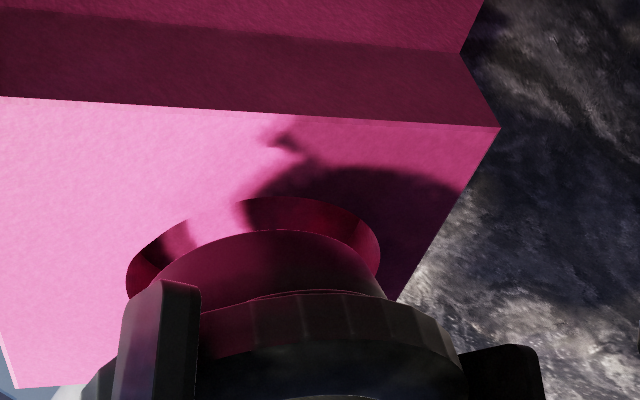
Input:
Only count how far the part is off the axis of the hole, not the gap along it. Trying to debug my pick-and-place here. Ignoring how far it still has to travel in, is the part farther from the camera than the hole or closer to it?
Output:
Closer

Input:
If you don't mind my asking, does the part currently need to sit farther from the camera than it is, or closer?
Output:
farther

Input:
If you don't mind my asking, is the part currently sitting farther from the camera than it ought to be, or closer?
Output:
closer

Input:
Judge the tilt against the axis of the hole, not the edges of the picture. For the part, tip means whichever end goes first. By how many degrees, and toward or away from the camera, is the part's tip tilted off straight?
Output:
3 degrees, away from the camera.
